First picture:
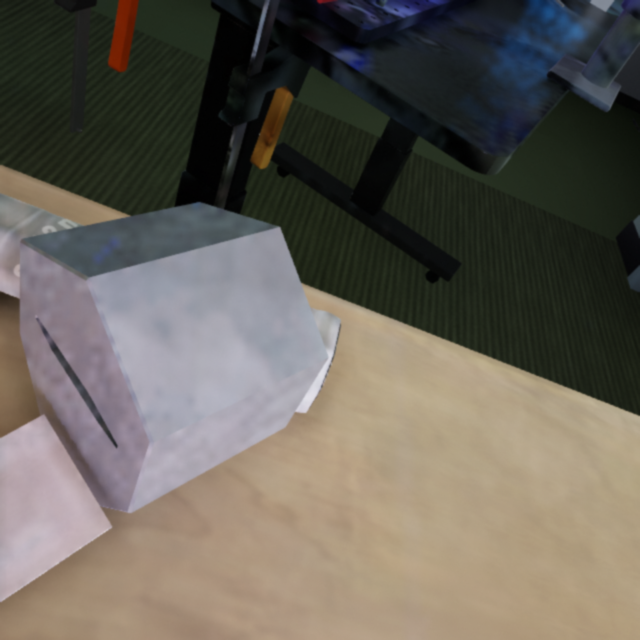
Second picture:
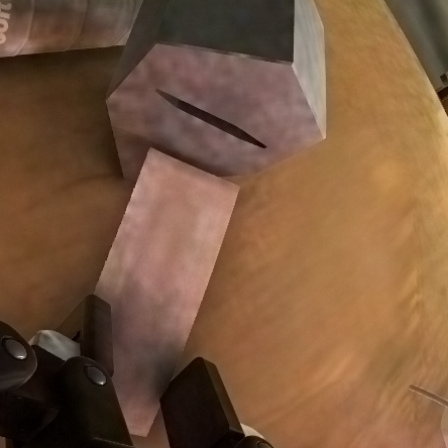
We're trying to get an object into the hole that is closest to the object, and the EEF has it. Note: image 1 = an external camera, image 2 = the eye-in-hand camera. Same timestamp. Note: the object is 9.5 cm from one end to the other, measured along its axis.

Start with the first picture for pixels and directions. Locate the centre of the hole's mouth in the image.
(74, 378)
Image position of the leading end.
(77, 468)
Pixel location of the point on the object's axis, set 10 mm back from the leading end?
(37, 492)
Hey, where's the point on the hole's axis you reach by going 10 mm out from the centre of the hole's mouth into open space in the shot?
(29, 395)
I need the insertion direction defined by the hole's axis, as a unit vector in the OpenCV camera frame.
[0.71, -0.30, 0.64]
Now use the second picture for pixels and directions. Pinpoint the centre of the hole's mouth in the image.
(214, 120)
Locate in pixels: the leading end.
(196, 167)
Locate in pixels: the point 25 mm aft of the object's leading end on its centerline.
(171, 237)
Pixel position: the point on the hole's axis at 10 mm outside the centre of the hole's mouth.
(208, 150)
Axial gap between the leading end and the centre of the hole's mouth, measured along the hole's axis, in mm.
2.5 mm
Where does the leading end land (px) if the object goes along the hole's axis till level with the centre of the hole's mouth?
(197, 161)
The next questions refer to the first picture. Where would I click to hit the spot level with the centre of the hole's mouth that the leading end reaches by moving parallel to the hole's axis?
(87, 463)
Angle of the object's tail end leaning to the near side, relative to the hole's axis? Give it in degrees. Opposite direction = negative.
-14
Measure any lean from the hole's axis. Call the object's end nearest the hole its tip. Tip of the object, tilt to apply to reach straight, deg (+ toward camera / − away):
-14°
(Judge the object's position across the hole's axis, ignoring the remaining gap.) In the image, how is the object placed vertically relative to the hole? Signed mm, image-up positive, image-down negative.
-19.7 mm
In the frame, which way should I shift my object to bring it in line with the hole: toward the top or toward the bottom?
top
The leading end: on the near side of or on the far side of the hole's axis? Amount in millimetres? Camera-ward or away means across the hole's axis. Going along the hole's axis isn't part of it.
17.2 mm to the far side
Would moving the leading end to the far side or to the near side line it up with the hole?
near side
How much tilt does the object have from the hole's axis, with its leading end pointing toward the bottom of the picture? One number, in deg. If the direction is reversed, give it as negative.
-7
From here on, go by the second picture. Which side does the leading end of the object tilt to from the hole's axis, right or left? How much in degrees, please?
7° right
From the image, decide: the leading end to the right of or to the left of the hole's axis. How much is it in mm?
2.4 mm left
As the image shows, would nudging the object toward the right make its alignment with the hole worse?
No
